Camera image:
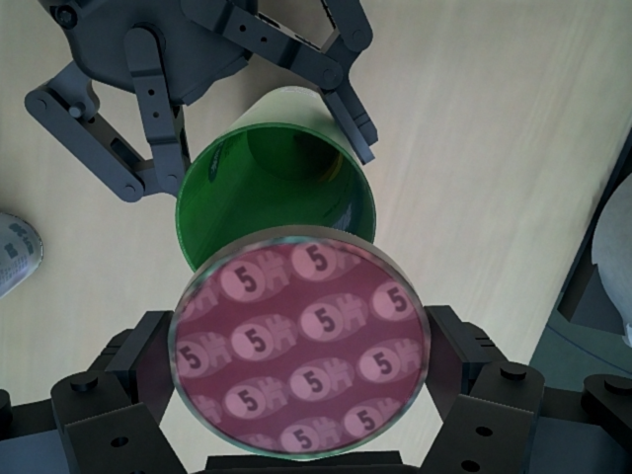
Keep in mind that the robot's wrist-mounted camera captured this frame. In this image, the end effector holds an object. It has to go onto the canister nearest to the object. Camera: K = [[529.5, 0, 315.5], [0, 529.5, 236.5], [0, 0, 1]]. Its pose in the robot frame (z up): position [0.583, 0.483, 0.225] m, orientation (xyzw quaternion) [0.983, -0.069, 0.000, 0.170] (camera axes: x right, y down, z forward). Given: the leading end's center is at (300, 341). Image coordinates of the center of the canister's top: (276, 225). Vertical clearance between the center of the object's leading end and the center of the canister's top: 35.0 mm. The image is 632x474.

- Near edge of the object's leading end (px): (310, 224)
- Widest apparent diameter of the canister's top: 203 px
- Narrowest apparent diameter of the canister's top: 191 px
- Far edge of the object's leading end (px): (291, 440)
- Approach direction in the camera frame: [-0.02, -0.33, 0.94]
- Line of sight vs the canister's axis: 18°
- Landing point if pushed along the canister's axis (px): (300, 288)
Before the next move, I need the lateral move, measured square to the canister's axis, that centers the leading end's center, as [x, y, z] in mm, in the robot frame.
[-4.7, 24.0, 0.0]
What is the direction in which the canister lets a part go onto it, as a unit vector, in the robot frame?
[0.00, 0.00, -1.00]
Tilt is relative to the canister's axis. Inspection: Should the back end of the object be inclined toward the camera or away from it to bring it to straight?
The back end should be inclined 2° toward the camera.
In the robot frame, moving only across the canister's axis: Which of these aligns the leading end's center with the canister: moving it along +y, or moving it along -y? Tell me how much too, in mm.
+y, 24.0 mm
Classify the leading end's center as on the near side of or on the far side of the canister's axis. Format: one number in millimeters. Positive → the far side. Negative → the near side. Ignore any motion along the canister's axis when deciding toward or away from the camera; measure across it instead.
22.5
